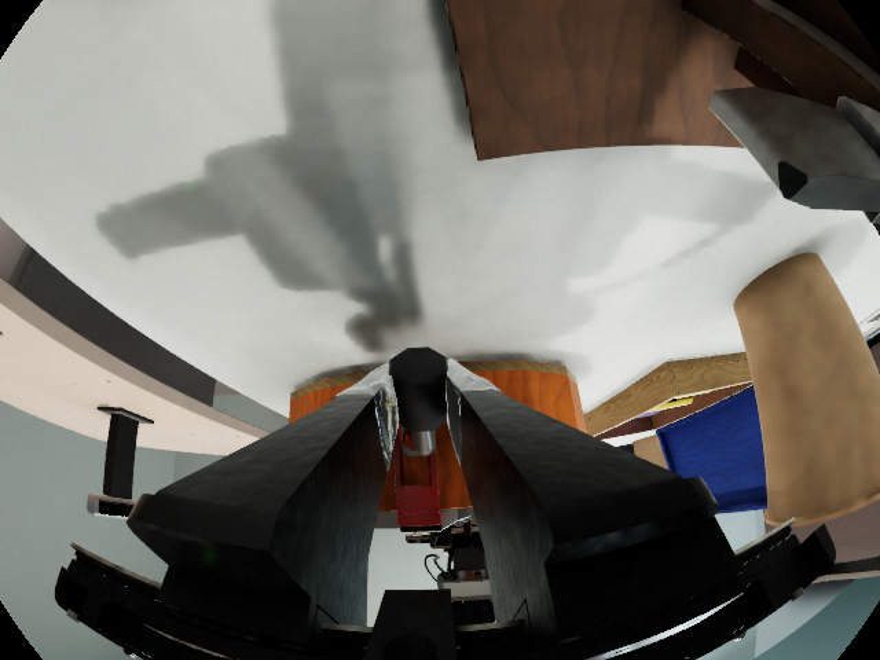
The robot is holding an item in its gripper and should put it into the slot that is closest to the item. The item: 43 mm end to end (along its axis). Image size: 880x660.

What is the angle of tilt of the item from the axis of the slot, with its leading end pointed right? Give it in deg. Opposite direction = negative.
-5
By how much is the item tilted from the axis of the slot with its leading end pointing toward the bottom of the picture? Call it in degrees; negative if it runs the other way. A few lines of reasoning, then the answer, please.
Leading end at x=425, y=450
30 mm back along its center line: x=420, y=394
If it were straight, that would be at x=408, y=437
The difference has a component of 45.3 px toward the top of the picture
At about 3.27 px/mm, that's 45.3 / 3.27 = 13.9 mm
Its back end leans asin(13.9 / 30) = 28° that way, so its leading end points toward the bottom of the picture
Answer: +28
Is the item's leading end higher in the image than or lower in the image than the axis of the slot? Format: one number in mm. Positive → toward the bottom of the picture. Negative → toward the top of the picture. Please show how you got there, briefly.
Leading end at x=425, y=450, slot at x=414, y=454
Gap along the axis ≈ 4.0 mm
Pushed straight in, it lands at x=427, y=451
Its miss has a component of 2.4 px toward the top of the picture
Scale that way ≈ 2.58 px/mm
Offset = 2.4 / 2.58 = 0.9 mm
Answer: -0.9
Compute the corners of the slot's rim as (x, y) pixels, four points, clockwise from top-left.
x=400, y=423, x=426, y=421, x=430, y=485, x=403, y=486
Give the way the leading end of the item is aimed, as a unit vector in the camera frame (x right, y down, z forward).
[0.02, 0.81, 0.59]
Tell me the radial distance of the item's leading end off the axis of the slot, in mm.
4.8
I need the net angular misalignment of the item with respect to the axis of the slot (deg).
28
